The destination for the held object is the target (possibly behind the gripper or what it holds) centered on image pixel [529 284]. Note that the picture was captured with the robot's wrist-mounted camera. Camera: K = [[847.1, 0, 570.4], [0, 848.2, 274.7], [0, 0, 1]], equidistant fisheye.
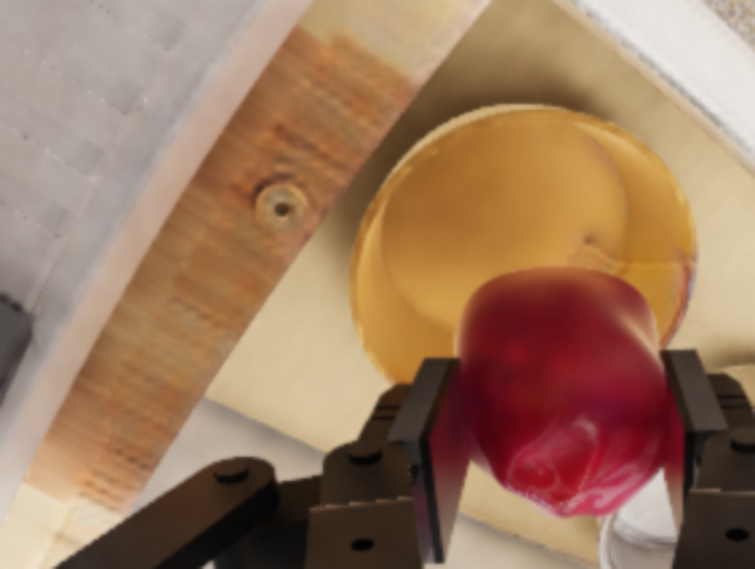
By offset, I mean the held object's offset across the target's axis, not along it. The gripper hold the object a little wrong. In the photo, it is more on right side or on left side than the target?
Left side
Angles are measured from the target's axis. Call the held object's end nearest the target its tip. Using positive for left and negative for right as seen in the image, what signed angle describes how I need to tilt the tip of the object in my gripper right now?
6°
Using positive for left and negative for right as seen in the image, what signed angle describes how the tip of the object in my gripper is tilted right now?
-6°
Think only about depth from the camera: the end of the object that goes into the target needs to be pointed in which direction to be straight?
Toward the camera
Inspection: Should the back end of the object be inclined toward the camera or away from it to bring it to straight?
The back end should be inclined 3° away from the camera.
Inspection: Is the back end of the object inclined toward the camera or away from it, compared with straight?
The back end is inclined 3° toward the camera.
